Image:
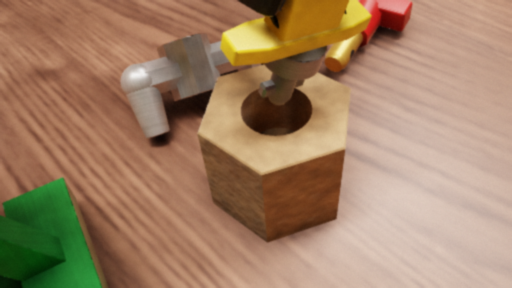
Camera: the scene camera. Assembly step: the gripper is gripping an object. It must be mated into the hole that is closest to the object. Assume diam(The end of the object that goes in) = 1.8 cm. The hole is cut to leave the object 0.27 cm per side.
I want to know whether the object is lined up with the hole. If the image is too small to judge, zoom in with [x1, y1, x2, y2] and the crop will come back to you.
[170, 0, 370, 200]
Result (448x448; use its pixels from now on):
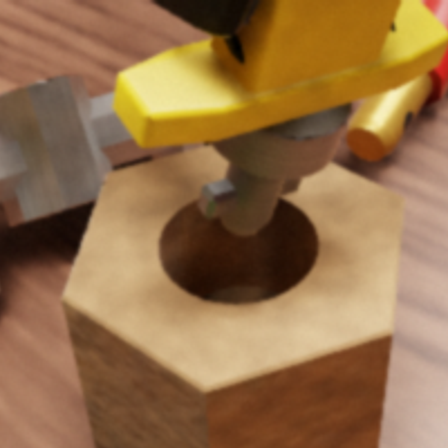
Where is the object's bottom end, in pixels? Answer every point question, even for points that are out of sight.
(240, 221)
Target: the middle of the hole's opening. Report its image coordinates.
(238, 244)
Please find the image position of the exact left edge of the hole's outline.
(158, 247)
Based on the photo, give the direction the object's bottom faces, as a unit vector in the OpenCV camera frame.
[-0.18, 0.58, 0.79]
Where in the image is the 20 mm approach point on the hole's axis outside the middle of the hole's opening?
(233, 137)
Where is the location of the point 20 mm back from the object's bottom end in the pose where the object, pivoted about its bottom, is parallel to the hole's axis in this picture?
(236, 110)
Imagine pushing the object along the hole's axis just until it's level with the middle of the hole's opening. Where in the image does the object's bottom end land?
(241, 237)
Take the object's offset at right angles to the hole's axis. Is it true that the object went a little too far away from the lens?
Yes
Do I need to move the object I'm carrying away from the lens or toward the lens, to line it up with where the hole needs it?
I need to move it toward the lens.
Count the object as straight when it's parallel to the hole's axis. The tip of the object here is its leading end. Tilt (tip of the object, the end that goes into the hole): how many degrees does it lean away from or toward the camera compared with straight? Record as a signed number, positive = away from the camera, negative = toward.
4.6°
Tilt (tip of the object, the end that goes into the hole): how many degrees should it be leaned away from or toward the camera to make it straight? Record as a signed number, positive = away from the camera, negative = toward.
-4.6°
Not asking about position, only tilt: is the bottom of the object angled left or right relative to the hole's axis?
left
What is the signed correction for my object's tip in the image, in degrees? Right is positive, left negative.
13.7°
